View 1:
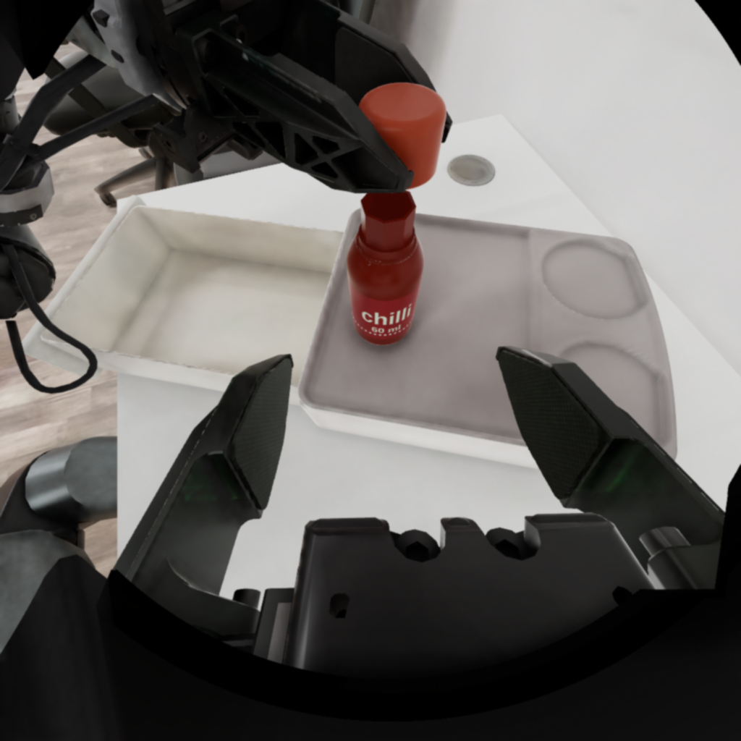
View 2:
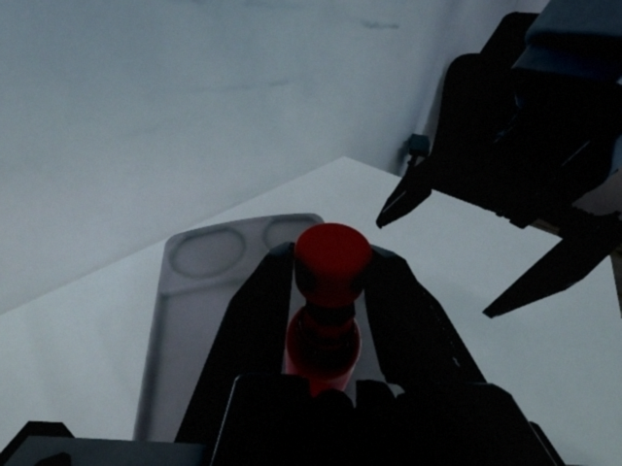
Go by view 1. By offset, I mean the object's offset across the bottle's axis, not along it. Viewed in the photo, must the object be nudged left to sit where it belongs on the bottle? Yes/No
Yes

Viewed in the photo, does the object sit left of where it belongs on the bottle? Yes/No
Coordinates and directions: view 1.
No

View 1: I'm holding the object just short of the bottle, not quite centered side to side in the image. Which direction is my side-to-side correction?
Leftward.
